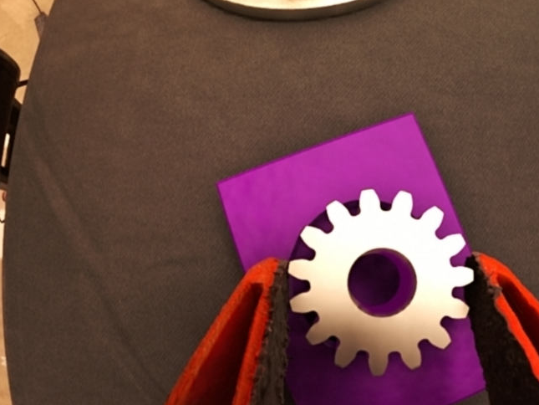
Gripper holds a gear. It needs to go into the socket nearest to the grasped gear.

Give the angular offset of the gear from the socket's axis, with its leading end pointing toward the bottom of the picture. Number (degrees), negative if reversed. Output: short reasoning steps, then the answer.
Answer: Leading end at (373, 279)
20 mm back along its center line: (380, 281)
If it were straight, that would be at (379, 281)
The difference has a component of 0.2 px toward the top of the picture
At about 4.26 px/mm, that's 0.2 / 4.26 = 0.0 mm
Its tail end leans asin(0.0 / 20) = 0° that way
So: 0
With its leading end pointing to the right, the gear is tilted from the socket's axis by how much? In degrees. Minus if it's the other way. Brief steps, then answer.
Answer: Leading end at (373, 279)
20 mm back along its center line: (380, 281)
If it were straight, that would be at (379, 281)
The difference has a component of 0.5 px to the right
At about 4.28 px/mm, that's 0.5 / 4.28 = 0.1 mm
Its tail end leans asin(0.1 / 20) = 0° that way
So: 0
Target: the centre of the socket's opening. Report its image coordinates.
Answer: (365, 277)
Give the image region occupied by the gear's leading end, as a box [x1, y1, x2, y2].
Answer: [299, 206, 446, 352]
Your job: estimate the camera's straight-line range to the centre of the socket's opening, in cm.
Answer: 11.5 cm
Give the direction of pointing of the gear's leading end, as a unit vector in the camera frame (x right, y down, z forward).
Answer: [-0.05, 0.20, 0.98]
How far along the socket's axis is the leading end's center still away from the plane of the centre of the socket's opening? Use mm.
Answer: Hard to tell when looking along the axis: about 0 to 8 mm. A side view would help.
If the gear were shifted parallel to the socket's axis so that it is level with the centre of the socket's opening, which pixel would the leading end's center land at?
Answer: (373, 279)
